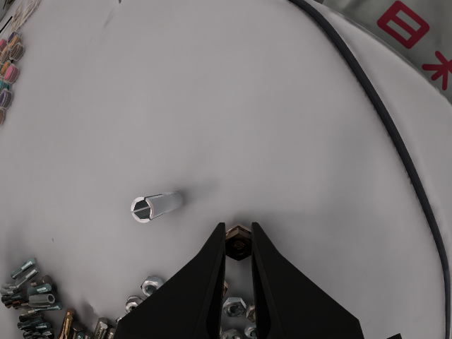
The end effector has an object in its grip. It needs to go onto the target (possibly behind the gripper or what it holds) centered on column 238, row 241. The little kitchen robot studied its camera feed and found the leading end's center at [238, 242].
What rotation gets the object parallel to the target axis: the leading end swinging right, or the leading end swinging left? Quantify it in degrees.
Left, 1°

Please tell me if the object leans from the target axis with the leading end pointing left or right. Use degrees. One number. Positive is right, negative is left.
1

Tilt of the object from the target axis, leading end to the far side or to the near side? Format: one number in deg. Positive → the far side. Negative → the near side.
-7

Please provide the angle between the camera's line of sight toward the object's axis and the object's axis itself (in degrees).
25°

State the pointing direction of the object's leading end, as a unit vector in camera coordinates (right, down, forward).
[0.05, -0.08, 1.00]

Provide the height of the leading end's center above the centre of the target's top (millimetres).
1.3 mm

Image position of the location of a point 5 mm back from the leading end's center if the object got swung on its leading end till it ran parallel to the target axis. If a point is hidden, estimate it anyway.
[238, 245]

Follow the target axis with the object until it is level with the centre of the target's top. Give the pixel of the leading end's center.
[238, 241]
